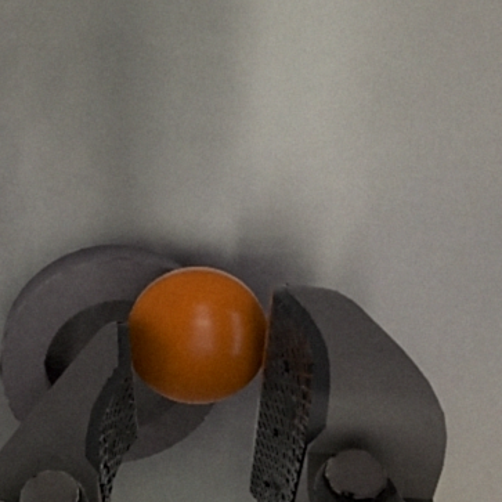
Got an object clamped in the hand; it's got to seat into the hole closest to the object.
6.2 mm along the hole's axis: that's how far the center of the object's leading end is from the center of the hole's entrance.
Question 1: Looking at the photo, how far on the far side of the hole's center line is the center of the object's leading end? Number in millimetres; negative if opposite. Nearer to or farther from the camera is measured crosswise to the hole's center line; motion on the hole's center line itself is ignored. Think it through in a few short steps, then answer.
Leading end at (197, 329), hole at (119, 369)
Gap along the axis ≈ 6.2 mm
Pushed straight in, it lands at (190, 319)
Its miss has a component of 19.3 px toward the camera
Scale that way ≈ 3.91 px/mm
Offset = 19.3 / 3.91 = 4.9 mm
Final answer: -4.9
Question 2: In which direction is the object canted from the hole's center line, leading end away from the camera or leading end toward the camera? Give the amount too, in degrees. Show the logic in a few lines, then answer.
Leading end at (197, 329)
10 mm back along its center line: (197, 347)
If it were straight, that would be at (208, 348)
The difference has a component of 4.0 px toward the camera
At about 4.31 px/mm, that's 4.0 / 4.31 = 0.9 mm
Its tail end leans asin(0.9 / 10) = 5° that way, so its leading end points away from the camera
Final answer: Away, 5°
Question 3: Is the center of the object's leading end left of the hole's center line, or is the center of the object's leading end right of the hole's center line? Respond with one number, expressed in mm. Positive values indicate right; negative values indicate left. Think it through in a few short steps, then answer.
Leading end at (197, 329), hole at (119, 369)
Gap along the axis ≈ 6.2 mm
Pushed straight in, it lands at (190, 319)
Its miss has a component of 85.1 px right
Scale that way ≈ 4.35 px/mm
Offset = 85.1 / 4.35 = 19.6 mm
Final answer: 19.6
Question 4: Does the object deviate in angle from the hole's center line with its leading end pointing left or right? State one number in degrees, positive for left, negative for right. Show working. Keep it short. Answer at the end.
Leading end at (197, 329)
10 mm back along its center line: (197, 347)
If it were straight, that would be at (208, 348)
The difference has a component of 9.9 px left
At about 4.86 px/mm, that's 9.9 / 4.86 = 2.0 mm
Its tail end leans asin(2.0 / 10) = 12° that way, so its leading end points right
Final answer: -12
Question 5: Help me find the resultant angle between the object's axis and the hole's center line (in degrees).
13°
